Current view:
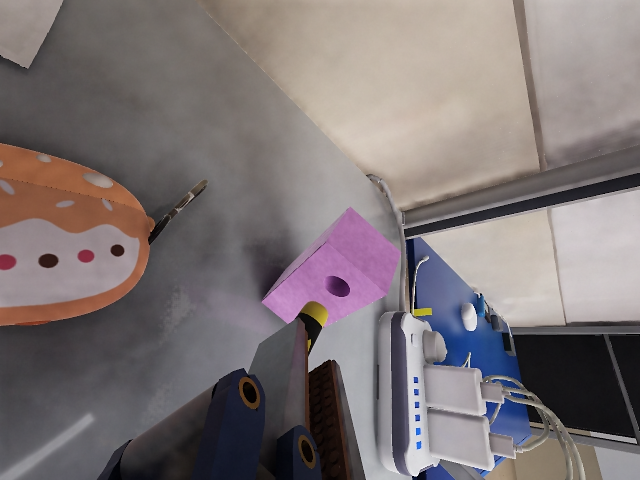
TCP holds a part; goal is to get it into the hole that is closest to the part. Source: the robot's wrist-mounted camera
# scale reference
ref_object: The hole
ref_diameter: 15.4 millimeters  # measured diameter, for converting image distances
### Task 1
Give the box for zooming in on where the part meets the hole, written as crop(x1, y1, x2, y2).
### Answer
crop(290, 240, 390, 340)
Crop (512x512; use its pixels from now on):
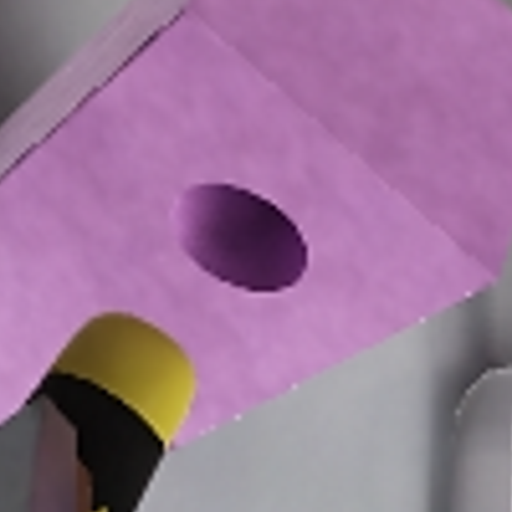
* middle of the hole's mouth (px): (238, 238)
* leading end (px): (152, 335)
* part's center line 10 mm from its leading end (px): (100, 420)
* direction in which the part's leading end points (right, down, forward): [0.50, -0.69, 0.52]
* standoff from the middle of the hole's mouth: 14.2 mm
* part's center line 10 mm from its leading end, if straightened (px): (109, 414)
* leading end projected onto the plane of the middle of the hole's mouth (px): (207, 236)
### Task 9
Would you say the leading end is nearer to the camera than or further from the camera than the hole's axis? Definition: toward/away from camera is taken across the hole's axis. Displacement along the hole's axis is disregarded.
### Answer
further
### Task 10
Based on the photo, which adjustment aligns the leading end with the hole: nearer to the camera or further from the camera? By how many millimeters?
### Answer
nearer, 2.2 mm
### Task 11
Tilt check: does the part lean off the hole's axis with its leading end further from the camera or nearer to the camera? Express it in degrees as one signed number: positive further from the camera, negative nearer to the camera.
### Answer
-14
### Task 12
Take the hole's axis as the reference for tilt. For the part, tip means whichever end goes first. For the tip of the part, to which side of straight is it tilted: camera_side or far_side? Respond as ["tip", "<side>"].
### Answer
["tip", "camera_side"]
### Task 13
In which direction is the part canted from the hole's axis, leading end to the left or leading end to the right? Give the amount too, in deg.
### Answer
right, 3°
